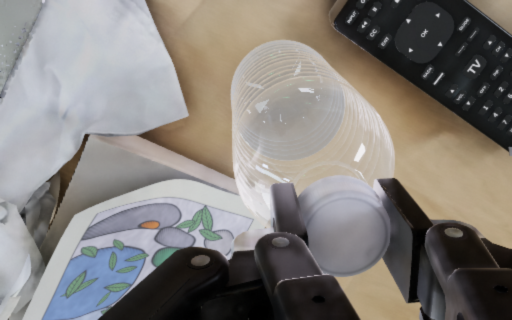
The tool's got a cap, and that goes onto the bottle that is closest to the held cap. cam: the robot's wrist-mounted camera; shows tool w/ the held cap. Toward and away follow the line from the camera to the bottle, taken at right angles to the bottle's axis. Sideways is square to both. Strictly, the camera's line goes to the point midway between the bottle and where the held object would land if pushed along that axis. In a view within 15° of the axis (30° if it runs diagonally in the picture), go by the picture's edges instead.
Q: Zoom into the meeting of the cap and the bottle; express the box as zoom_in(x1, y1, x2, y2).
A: zoom_in(260, 90, 420, 250)
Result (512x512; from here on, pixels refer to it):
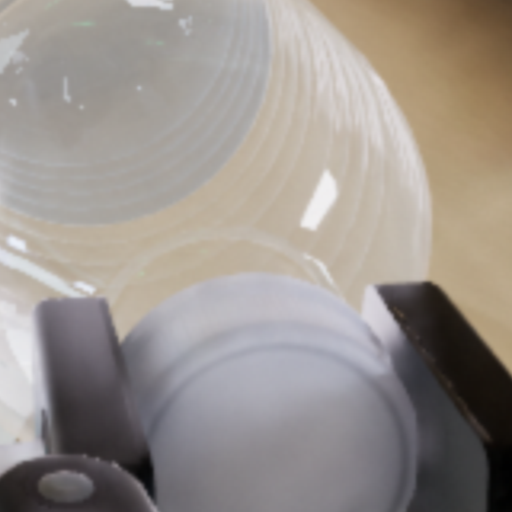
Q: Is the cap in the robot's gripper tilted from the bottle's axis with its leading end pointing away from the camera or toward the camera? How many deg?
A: away, 1°
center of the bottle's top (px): (221, 358)
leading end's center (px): (245, 413)
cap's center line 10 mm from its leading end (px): (266, 460)
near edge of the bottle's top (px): (170, 241)
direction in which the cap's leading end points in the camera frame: [-0.05, -0.31, 0.95]
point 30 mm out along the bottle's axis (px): (281, 498)
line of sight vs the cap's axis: 27°
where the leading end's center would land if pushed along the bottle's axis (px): (221, 357)
